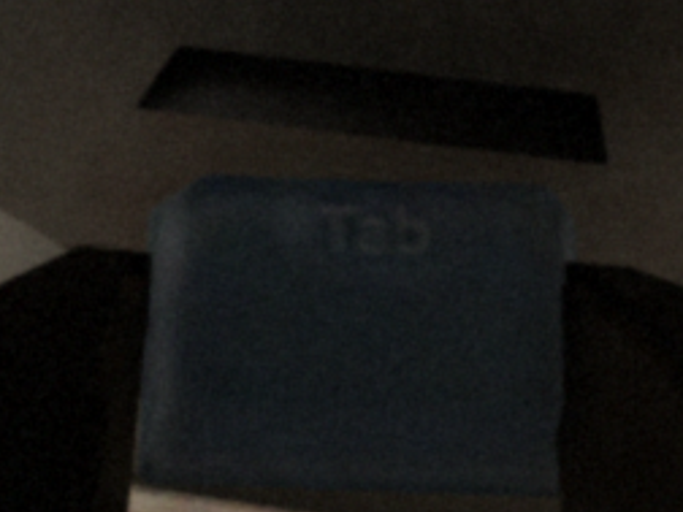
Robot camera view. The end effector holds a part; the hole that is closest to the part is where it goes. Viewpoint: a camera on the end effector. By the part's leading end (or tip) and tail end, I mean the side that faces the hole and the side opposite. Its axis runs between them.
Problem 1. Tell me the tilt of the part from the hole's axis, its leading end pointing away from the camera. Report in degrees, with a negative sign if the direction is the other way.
0
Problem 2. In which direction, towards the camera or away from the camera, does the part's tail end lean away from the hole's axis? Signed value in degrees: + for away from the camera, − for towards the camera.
0
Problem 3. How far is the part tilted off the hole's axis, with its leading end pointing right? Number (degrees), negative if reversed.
-6
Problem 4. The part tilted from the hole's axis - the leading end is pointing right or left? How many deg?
6 degrees left
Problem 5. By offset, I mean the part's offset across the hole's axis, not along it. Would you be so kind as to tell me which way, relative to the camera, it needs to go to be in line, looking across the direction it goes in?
Toward the camera
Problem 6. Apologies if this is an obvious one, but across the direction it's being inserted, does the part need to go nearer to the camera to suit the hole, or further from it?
nearer
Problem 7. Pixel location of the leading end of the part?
(367, 189)
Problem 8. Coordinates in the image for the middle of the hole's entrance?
(376, 105)
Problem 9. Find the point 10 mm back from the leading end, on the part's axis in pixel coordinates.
(367, 344)
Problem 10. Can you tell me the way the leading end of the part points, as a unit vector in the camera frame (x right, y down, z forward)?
[0.04, -0.93, 0.36]
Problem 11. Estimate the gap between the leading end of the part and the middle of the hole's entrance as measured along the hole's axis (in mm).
3.2
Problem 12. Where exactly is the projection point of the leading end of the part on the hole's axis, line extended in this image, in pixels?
(371, 155)
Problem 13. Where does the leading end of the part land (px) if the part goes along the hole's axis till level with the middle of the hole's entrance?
(371, 141)
